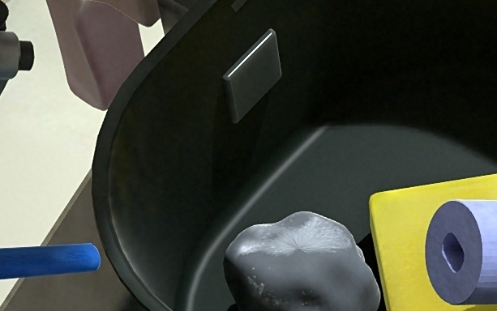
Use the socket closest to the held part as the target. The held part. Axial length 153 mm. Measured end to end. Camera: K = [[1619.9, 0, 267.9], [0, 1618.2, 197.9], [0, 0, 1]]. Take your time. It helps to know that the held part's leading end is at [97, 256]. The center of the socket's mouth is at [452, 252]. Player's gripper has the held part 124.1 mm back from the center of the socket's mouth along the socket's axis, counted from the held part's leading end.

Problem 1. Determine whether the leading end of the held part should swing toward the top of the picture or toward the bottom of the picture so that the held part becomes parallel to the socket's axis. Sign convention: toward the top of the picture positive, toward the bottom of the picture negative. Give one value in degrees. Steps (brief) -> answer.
Leading end at [97, 256]
20 mm back along its center line: [29, 261]
If it were straight, that would be at [30, 257]
The difference has a component of 4.2 px toward the bottom of the picture
At about 3.59 px/mm, that's 4.2 / 3.59 = 1.2 mm
Its tail end leans asin(1.2 / 20) = 3° that way, so its leading end points toward the top of the picture
Answer: -3
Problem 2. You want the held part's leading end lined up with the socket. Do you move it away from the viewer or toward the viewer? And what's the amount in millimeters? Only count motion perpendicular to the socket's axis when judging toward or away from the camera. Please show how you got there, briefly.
Leading end at [97, 256], socket at [452, 252]
Gap along the axis ≈ 124.1 mm
Pushed straight in, it lands at [462, 253]
Its miss has a component of 9.8 px toward the viewer
Scale that way ≈ 1.75 px/mm
Offset = 9.8 / 1.75 = 5.6 mm
Answer: Away, 5.6 mm
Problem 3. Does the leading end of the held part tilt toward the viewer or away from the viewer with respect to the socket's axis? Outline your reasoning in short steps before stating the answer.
If it were straight, the held part would be seen about 69° from end-on
It's seen about 73° from end-on
Its tail end leans 73 - 69 = 4° away from the viewer, so its leading end points toward the viewer
Answer: Toward
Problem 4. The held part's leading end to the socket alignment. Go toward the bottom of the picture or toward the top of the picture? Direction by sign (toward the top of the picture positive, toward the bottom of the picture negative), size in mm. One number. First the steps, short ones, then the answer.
Leading end at [97, 256], socket at [452, 252]
Gap along the axis ≈ 124.1 mm
Pushed straight in, it lands at [462, 253]
Its miss has a component of 1.4 px toward the bottom of the picture
Scale that way ≈ 3.12 px/mm
Offset = 1.4 / 3.12 = 0.4 mm
Answer: 0.4
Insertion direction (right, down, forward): [0.89, 0.01, 0.46]
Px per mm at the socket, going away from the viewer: 1.7
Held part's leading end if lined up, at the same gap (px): [90, 255]
